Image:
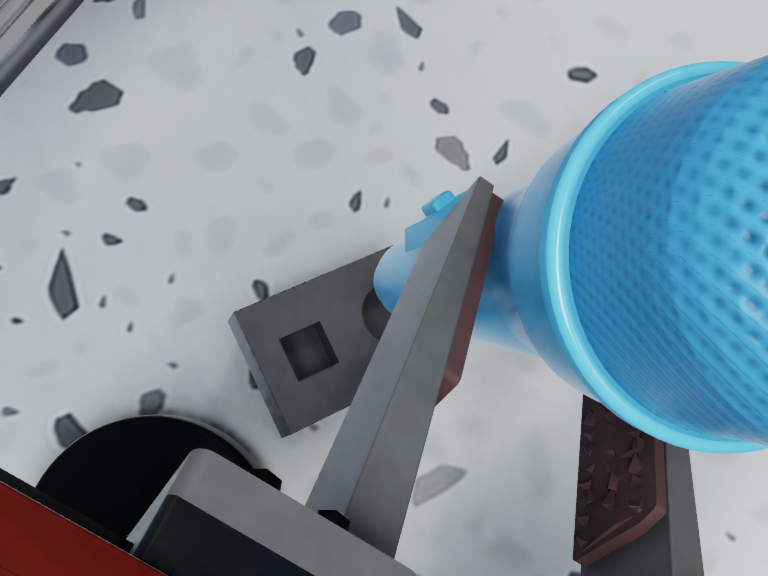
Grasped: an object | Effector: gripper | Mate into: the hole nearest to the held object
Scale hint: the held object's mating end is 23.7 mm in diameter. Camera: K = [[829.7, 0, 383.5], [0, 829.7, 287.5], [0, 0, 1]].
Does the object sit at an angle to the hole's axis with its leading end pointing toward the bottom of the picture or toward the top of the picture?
up
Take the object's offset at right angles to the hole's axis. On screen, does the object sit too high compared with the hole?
Yes
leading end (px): [403, 281]
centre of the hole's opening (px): [392, 313]
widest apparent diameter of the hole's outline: 63 px
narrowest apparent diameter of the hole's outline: 58 px
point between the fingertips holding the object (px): [545, 278]
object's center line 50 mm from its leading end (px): [437, 278]
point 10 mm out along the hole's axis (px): [399, 307]
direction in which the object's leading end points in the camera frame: [-0.19, 0.01, 0.98]
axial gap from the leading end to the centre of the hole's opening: 39.3 mm
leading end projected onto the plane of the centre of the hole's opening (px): [372, 304]
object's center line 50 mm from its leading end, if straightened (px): [454, 242]
